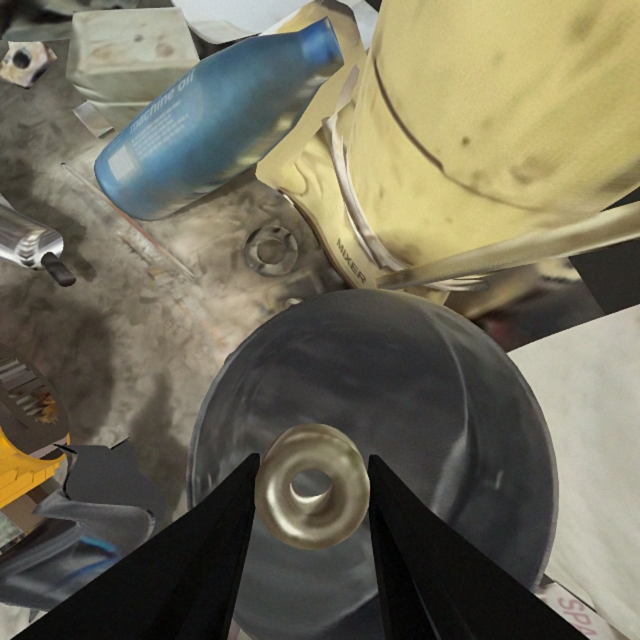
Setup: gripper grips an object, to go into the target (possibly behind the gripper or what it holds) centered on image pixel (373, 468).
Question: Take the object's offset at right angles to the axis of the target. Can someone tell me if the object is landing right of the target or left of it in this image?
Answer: It's landing left of it.

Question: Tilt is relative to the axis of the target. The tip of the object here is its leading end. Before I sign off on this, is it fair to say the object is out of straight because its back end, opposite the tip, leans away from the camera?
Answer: Yes

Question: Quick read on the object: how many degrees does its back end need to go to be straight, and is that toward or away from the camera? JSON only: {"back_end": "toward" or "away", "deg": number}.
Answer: {"back_end": "toward", "deg": 10}

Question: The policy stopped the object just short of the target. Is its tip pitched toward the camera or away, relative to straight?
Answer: Its tip is pitched toward the camera.

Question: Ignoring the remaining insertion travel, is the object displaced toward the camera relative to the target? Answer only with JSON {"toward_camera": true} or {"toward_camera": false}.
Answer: {"toward_camera": true}

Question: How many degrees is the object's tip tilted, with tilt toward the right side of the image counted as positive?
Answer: 3°

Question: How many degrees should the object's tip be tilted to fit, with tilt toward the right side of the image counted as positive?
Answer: -3°

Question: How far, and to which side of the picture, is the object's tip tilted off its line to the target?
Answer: 3° to the right
